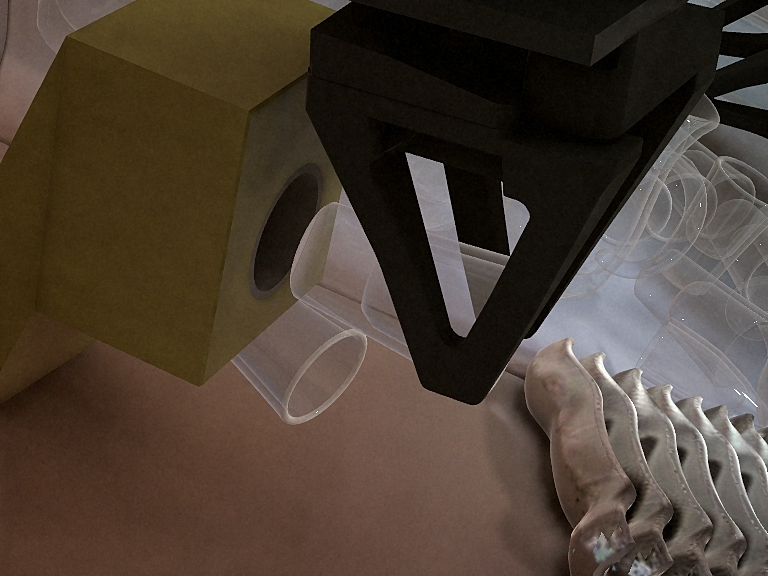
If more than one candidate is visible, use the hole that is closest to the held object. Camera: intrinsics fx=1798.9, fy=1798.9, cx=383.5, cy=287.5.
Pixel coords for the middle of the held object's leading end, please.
(313, 248)

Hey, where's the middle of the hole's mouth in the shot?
(286, 232)

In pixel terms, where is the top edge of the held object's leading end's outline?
(333, 200)

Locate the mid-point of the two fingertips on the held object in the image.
(478, 361)

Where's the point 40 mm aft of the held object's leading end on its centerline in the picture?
(466, 314)

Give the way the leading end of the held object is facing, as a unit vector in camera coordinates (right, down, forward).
[-0.89, -0.38, 0.25]

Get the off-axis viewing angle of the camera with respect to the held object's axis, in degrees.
73°

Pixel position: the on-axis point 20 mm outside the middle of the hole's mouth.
(361, 264)

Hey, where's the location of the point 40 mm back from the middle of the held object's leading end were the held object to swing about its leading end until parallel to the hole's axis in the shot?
(465, 314)

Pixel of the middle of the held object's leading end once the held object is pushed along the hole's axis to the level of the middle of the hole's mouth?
(288, 238)

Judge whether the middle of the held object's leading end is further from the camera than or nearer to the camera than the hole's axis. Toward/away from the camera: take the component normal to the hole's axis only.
Further

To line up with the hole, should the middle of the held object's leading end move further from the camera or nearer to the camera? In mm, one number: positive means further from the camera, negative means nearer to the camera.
-3

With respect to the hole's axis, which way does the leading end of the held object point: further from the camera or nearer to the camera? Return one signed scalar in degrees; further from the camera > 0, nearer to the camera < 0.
-1

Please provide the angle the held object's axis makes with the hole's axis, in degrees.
1°
